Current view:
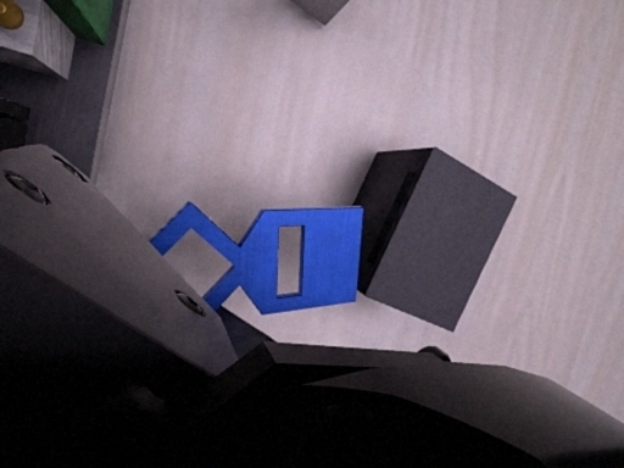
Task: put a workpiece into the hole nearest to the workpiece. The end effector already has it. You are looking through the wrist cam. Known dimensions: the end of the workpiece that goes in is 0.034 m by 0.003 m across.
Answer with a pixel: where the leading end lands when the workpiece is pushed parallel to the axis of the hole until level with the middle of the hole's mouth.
[380, 265]

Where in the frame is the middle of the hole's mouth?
[391, 217]

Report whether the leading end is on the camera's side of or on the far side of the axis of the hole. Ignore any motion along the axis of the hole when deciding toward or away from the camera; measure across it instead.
camera's side

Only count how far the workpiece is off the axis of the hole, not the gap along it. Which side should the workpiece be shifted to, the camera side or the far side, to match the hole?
The far side, 8.1 mm.

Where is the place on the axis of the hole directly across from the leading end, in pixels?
[369, 207]

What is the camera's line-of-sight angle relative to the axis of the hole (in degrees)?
60.9

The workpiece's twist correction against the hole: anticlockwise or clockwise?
The twist correction is anticlockwise.

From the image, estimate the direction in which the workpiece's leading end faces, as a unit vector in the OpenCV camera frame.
[0.91, -0.05, 0.41]

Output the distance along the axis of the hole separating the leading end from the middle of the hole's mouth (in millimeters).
9.8

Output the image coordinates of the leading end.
[357, 254]

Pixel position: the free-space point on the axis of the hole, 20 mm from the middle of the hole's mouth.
[346, 195]

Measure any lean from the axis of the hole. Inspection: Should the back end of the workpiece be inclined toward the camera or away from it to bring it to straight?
The back end should be inclined 9.0° away from the camera.

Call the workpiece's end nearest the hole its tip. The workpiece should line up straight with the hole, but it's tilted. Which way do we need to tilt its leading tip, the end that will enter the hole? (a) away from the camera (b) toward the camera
b

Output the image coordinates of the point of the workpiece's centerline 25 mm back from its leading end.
[290, 260]

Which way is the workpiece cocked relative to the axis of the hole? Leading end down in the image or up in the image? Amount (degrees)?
24.3° up

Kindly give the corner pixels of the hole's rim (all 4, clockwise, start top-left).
[407, 172], [416, 172], [373, 265], [366, 261]

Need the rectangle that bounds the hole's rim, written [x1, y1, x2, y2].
[366, 172, 416, 265]
